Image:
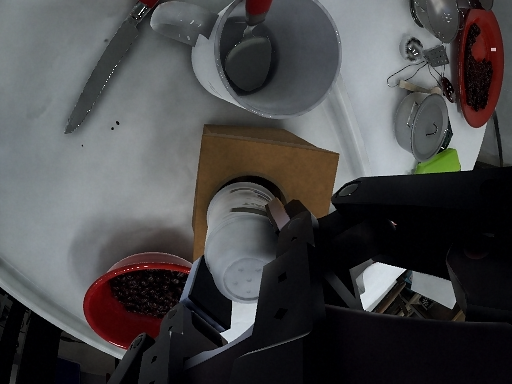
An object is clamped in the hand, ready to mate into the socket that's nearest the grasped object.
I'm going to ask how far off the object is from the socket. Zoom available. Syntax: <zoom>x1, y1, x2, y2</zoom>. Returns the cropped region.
<zoom>170, 120, 360, 310</zoom>
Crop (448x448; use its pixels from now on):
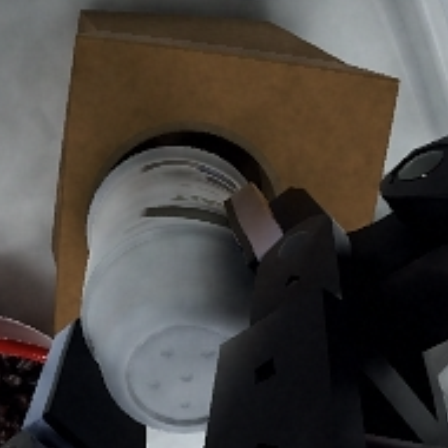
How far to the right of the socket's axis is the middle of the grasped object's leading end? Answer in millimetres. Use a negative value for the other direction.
-3.5
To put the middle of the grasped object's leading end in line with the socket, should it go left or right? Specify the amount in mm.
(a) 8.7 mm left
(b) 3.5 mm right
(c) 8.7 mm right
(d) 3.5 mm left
b
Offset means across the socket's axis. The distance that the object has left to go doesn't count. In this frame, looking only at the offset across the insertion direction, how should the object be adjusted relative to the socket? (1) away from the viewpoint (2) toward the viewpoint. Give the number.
2
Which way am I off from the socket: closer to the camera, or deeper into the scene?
Deeper into the scene.
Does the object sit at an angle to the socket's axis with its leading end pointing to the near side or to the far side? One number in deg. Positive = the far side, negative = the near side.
+1
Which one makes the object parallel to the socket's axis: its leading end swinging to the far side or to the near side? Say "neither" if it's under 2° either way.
neither
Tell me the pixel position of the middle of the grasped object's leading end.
(174, 231)
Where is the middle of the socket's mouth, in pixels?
(187, 221)
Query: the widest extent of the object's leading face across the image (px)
174 px
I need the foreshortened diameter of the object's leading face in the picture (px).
164 px
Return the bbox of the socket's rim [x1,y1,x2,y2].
[95, 131, 278, 303]
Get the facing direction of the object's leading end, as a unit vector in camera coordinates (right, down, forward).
[-0.07, -0.22, 0.97]
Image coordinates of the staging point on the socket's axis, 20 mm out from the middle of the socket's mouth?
(190, 249)
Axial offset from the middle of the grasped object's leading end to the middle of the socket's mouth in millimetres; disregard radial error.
0.7 mm
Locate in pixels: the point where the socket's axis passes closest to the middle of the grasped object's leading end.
(187, 222)
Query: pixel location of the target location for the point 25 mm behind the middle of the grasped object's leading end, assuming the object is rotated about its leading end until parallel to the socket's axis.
(176, 268)
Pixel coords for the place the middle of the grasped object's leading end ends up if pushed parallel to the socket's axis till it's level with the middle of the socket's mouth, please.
(174, 230)
